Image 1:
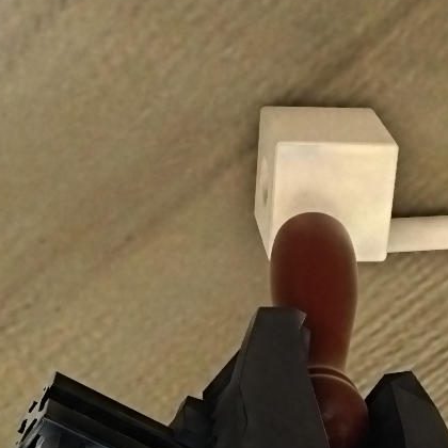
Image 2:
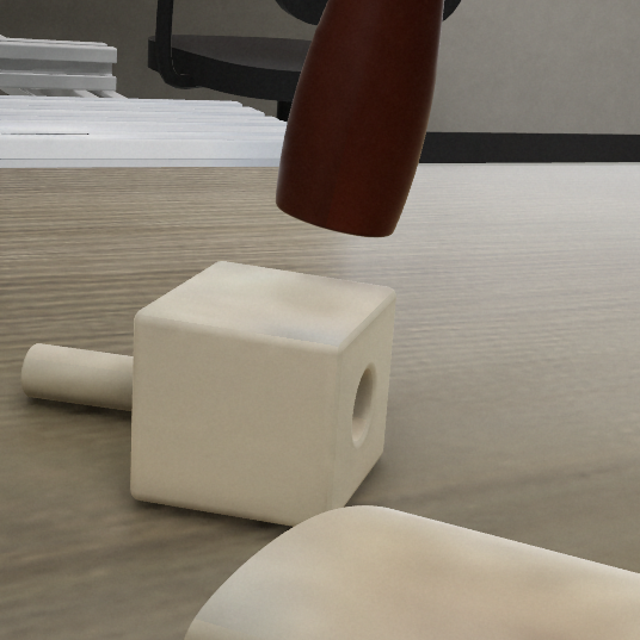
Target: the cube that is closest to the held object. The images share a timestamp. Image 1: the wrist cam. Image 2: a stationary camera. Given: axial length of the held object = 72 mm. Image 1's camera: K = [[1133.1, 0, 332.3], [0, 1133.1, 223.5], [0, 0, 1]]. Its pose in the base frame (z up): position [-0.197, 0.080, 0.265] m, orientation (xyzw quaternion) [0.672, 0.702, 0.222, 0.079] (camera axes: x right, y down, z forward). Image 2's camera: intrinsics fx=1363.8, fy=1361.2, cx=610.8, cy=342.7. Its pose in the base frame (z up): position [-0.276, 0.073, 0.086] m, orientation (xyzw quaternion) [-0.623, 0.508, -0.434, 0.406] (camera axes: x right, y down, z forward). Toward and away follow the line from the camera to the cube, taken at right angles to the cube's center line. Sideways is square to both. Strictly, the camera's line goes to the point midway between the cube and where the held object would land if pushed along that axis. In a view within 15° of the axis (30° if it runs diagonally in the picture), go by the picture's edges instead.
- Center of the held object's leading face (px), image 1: (312, 244)
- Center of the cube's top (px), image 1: (333, 206)
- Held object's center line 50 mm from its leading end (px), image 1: (317, 378)
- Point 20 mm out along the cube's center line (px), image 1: (351, 243)
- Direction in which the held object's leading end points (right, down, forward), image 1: [-0.03, -0.48, 0.87]
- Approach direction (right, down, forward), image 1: [-0.19, -0.42, 0.89]
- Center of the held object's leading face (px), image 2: (334, 220)
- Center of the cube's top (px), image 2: (274, 296)
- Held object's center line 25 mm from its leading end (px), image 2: (376, 50)
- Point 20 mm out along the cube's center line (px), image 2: (282, 159)
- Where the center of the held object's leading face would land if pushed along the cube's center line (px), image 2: (328, 295)
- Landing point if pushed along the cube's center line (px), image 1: (304, 223)
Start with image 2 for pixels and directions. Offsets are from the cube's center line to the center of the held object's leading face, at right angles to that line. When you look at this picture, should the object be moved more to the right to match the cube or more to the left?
left
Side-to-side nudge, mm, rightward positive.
-7.7 mm
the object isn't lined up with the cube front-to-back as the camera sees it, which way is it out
back, away from the camera
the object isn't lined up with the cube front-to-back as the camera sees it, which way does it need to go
forward, toward the camera
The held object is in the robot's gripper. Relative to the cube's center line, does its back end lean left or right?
Right
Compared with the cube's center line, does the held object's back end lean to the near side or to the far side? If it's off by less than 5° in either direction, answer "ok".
ok
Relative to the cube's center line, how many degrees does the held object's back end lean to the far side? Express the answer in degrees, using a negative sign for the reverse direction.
2
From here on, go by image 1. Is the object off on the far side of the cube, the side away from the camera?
Yes
